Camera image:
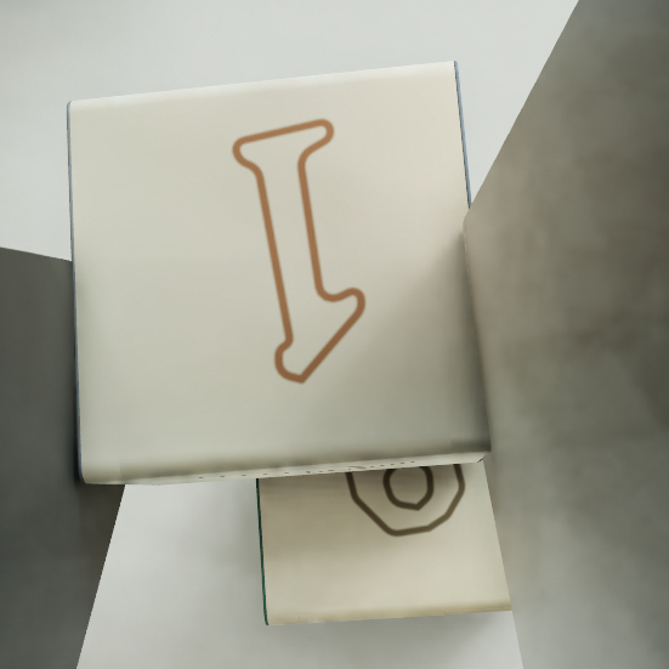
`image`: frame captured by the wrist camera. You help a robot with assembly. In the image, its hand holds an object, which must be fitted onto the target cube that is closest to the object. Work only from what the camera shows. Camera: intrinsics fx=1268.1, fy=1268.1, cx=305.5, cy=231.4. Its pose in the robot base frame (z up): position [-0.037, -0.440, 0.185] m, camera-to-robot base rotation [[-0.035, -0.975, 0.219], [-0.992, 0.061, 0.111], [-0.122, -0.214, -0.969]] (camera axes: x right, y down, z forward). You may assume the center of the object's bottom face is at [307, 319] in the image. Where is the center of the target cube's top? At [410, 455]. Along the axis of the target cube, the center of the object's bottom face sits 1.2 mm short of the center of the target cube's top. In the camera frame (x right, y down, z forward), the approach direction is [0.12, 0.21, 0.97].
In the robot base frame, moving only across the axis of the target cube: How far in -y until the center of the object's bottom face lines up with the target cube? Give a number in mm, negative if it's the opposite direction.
9
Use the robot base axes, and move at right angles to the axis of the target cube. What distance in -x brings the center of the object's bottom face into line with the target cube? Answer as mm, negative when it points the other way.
13
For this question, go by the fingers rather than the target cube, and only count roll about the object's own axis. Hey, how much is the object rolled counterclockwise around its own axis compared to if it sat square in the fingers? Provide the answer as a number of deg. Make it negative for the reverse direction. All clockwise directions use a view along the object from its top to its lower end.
0
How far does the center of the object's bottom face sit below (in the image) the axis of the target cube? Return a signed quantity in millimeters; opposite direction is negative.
-13
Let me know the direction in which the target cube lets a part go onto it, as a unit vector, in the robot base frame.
[0.00, 0.00, -1.00]
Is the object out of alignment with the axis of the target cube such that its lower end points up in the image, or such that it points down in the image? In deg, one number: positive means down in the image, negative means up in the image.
0
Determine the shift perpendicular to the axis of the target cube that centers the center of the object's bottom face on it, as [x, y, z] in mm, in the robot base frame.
[-13.4, -9.3, 0.0]
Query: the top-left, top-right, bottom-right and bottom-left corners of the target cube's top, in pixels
[244, 315], [555, 288], [591, 608], [261, 627]
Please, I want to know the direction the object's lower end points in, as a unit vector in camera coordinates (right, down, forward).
[0.12, 0.21, 0.97]
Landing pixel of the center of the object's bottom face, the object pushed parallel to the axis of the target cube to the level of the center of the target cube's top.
[308, 321]
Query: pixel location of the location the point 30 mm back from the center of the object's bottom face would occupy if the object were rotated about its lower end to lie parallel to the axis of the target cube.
[259, 260]
